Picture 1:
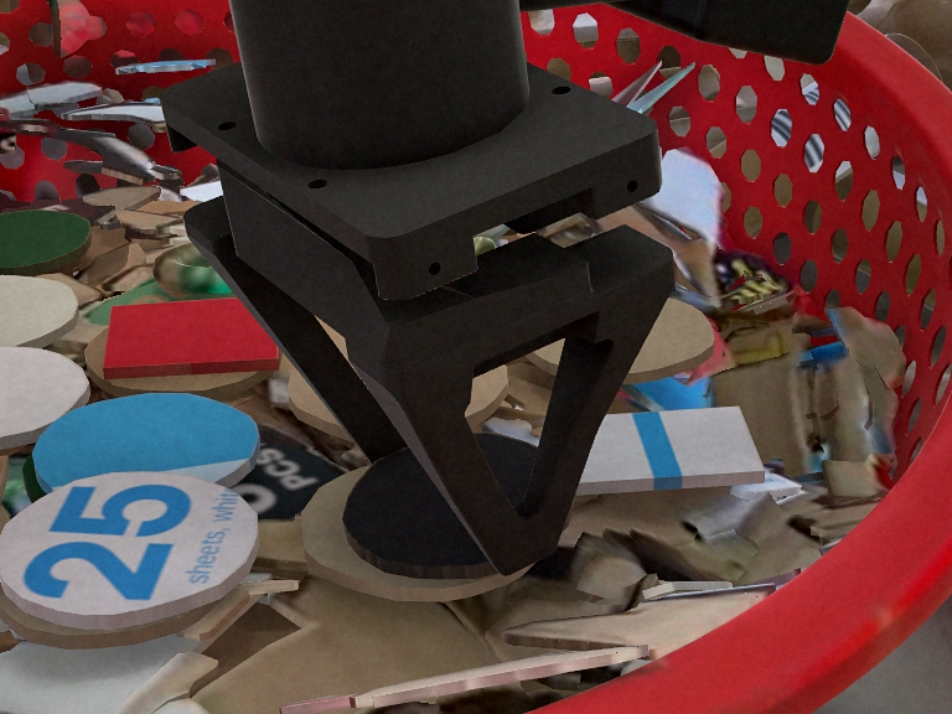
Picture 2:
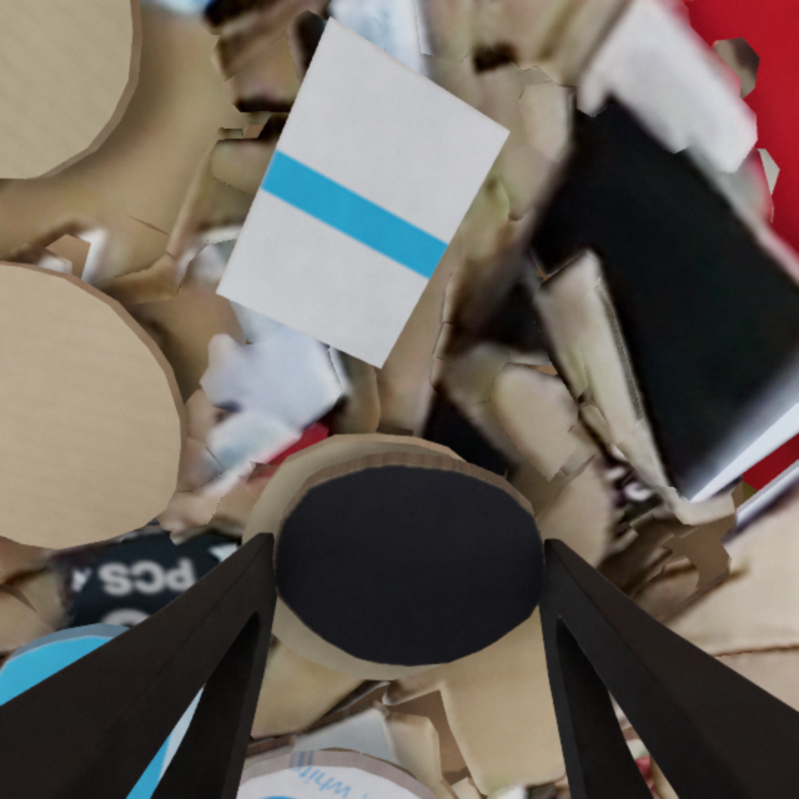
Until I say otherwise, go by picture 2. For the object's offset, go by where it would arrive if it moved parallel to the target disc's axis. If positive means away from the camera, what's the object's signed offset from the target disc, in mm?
-5 mm

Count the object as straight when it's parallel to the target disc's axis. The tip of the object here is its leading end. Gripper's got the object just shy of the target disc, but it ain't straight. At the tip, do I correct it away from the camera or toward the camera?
Away

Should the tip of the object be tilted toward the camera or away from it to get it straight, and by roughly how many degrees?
Away from the camera, 7°

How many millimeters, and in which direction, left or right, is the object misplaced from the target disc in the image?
6 mm, right

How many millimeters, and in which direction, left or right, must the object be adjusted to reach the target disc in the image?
6 mm, left
